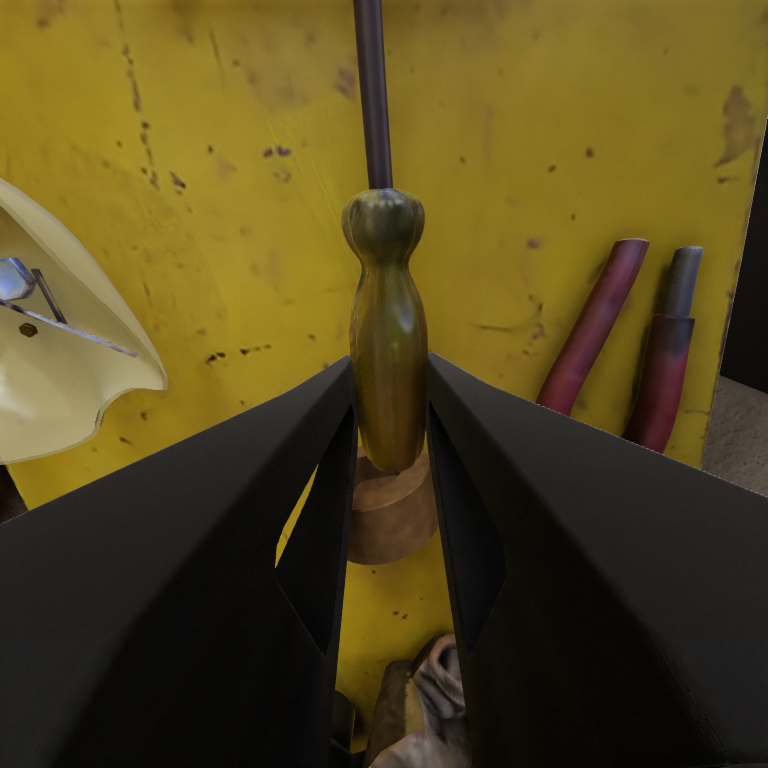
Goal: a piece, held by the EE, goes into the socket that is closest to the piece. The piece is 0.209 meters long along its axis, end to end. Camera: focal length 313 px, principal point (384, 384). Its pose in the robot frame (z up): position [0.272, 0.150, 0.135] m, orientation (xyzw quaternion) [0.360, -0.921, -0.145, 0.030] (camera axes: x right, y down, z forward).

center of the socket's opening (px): (371, 469)
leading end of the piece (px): (394, 460)
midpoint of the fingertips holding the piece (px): (390, 373)
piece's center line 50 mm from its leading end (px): (383, 297)
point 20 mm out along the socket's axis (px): (356, 416)
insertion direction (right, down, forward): [0.23, 0.94, 0.27]
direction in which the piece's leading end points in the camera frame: [0.07, 0.90, 0.44]
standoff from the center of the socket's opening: 5.7 mm
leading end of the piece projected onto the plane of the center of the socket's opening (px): (398, 476)
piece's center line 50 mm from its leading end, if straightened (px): (353, 298)
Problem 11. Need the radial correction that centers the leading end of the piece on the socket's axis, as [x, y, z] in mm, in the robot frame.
[5.4, 7.8, -6.8]
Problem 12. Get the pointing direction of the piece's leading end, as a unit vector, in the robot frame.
[-0.71, 0.69, -0.16]
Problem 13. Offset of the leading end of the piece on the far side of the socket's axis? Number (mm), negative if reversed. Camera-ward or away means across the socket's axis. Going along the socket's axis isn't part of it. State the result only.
-8.5
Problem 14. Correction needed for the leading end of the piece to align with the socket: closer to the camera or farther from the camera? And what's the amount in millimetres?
farther, 8.5 mm
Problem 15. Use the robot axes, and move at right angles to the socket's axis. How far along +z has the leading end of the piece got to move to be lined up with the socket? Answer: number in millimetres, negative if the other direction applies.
-6.8
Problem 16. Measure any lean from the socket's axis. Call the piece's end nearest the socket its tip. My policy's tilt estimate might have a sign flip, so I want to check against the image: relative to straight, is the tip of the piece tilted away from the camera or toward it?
The tip is tilted away from the camera.
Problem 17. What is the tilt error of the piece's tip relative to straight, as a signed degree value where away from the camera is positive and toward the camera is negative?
+11°
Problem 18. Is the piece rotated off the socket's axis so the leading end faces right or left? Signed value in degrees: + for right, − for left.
-8
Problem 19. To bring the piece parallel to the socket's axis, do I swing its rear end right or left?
left
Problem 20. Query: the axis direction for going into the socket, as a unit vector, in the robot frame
[-0.82, 0.57, 0.00]
